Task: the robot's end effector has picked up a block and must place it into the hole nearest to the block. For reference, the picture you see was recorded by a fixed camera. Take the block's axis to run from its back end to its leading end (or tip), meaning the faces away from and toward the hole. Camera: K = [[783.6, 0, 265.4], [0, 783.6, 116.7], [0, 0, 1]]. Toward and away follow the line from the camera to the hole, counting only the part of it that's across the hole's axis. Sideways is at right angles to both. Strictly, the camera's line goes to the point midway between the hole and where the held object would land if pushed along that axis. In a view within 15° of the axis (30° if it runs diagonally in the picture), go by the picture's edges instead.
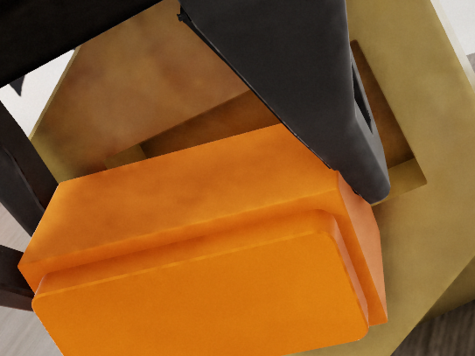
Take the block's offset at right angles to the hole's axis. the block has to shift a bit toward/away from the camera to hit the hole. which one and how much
toward, 9.4 mm
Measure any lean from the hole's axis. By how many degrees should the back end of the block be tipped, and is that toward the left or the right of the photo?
12.3°, toward the left.
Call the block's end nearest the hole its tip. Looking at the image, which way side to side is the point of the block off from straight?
Left
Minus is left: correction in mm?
3.6 mm
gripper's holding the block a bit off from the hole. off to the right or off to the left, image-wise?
to the left
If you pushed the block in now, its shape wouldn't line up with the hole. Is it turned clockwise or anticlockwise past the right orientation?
It's turned clockwise past it.
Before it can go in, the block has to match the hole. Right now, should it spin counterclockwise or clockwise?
counterclockwise
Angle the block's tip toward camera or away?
away
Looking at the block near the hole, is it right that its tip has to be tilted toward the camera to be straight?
No
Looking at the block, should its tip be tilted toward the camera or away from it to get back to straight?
away
